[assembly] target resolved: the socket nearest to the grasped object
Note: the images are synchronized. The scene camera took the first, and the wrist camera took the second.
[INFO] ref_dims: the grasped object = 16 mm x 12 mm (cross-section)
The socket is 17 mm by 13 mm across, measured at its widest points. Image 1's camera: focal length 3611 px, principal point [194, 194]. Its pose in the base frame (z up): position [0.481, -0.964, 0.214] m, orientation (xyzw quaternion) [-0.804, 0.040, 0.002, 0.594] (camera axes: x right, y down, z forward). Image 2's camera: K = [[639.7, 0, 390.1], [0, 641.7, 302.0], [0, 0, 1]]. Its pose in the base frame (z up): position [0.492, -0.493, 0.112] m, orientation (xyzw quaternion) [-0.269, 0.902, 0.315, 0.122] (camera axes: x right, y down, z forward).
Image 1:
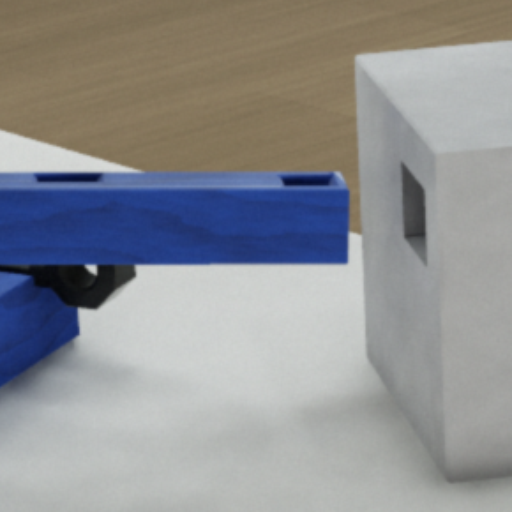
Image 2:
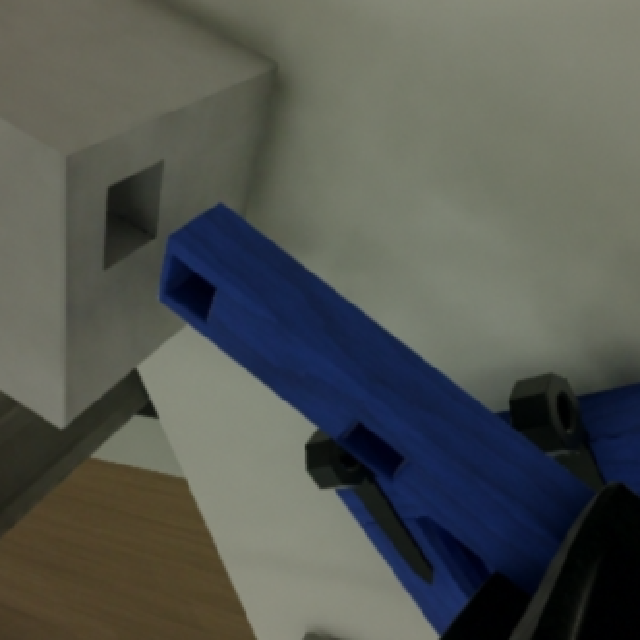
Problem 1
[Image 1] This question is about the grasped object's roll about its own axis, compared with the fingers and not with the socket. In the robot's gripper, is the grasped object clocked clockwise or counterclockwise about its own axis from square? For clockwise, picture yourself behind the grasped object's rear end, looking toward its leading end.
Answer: Counterclockwise
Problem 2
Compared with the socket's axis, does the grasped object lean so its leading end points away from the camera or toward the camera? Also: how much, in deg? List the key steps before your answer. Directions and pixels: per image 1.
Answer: If it were straight, the grasped object would be seen about 80° from end-on
It's seen about 85° from end-on
Its rear end leans 85 - 80 = 5° away from the camera, so its leading end points toward the camera
Final answer: 5° toward
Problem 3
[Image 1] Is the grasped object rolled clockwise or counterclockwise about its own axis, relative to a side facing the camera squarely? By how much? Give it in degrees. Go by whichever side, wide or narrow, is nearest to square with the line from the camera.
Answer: 11° clockwise
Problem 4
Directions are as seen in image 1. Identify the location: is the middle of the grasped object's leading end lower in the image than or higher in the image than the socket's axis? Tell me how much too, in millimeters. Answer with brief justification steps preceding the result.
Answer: Leading end at [345, 217], socket at [414, 213]
Gap along the axis ≈ 11.2 mm
Pushed straight in, it lands at [413, 210]
Its miss has a component of 3.0 px up in the image
Scale that way ≈ 6.28 px/mm
Offset = 3.0 / 6.28 = 0.5 mm
Final answer: 0.5 mm higher
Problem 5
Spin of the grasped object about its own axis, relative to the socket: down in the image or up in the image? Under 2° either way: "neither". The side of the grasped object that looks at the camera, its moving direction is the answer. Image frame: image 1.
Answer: Up
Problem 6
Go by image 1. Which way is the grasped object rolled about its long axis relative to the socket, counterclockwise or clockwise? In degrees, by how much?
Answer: 6° counterclockwise
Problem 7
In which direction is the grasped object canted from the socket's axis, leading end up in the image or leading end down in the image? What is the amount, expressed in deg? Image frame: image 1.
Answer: 6° down
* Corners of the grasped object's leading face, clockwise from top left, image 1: [341, 171], [349, 189], [348, 264], [340, 244]
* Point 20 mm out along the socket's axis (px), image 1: [290, 226]
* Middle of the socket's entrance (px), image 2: [134, 215]
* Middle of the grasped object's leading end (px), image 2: [187, 250]
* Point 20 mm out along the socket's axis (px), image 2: [234, 273]
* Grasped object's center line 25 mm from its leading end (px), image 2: [306, 343]
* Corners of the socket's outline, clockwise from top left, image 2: [107, 187], [165, 158], [155, 237], [103, 271]
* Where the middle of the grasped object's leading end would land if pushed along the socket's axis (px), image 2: [132, 217]
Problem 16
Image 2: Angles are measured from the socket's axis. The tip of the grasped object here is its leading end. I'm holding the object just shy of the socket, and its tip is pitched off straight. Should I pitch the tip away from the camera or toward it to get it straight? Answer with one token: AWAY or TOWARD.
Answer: AWAY
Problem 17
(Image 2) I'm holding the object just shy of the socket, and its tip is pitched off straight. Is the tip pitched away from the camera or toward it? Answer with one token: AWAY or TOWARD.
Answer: TOWARD
